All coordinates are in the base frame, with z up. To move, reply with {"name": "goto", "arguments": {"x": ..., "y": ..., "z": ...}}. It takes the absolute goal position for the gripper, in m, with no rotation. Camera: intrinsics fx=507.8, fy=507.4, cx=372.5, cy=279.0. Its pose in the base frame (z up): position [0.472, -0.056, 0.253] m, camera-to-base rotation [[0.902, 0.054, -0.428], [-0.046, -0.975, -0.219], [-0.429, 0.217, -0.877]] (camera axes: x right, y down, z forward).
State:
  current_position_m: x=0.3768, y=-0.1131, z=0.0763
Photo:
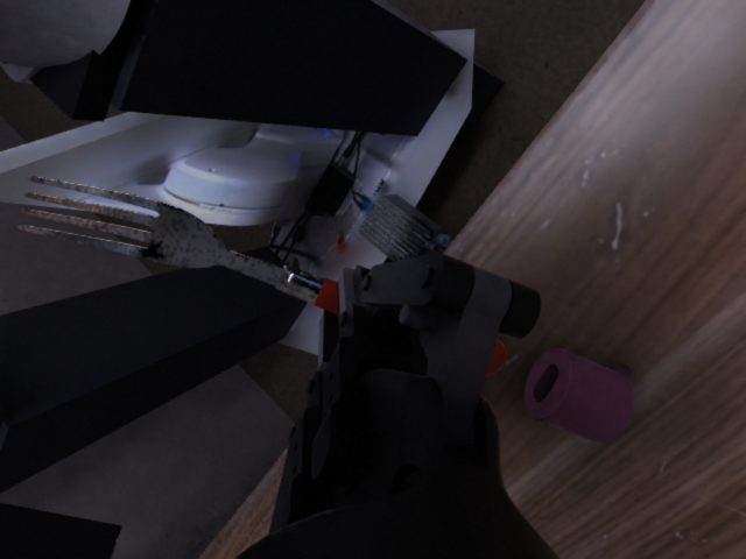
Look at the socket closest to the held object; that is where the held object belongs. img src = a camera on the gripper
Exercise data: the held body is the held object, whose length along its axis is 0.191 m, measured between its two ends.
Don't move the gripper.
{"name": "goto", "arguments": {"x": 0.3768, "y": -0.1131, "z": 0.0763}}
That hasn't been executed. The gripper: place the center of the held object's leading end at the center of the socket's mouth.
{"name": "goto", "arguments": {"x": 0.3944, "y": -0.1246, "z": 0.0669}}
